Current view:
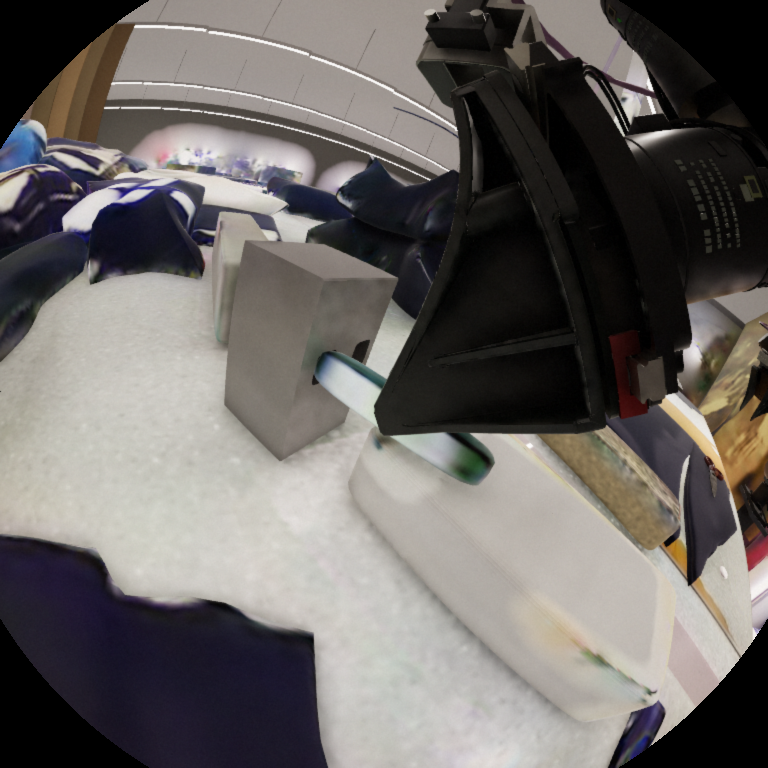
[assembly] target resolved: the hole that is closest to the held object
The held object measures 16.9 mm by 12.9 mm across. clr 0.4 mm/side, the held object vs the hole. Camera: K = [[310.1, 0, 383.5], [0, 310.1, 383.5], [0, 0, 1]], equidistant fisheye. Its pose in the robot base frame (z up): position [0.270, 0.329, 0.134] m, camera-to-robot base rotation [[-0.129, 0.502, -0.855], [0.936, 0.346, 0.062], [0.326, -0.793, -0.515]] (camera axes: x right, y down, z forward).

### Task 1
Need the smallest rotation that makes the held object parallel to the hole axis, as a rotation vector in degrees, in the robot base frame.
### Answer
[0, 0, -2]
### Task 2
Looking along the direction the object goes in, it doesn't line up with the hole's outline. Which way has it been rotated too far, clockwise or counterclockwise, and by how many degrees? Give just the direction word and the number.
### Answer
clockwise 16
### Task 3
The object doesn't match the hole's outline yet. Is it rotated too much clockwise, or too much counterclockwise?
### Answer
It's rotated too much clockwise.
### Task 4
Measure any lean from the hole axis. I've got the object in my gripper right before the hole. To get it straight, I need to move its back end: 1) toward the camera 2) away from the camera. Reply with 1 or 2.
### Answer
1
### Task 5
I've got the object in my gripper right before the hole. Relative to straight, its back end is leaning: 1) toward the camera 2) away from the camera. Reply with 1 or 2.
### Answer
2
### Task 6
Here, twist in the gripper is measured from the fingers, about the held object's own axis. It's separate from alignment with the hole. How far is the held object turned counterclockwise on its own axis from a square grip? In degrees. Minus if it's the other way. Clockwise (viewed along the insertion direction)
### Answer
-11
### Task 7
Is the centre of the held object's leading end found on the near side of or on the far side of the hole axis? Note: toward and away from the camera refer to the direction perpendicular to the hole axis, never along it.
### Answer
near side
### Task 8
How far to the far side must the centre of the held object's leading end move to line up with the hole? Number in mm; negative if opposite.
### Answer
8.2
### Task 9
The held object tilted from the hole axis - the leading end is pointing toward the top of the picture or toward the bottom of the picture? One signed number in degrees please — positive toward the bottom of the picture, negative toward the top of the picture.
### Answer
1
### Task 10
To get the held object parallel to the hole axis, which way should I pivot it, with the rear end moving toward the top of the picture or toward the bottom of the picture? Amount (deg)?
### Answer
1 degree down
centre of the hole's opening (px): (324,367)
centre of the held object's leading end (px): (320,361)
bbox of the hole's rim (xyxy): [310, 348, 338, 386]
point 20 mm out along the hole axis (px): (356,390)
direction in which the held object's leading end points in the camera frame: [-0.80, -0.53, 0.29]
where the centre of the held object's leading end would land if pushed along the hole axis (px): (319,359)
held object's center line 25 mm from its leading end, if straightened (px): (363,391)
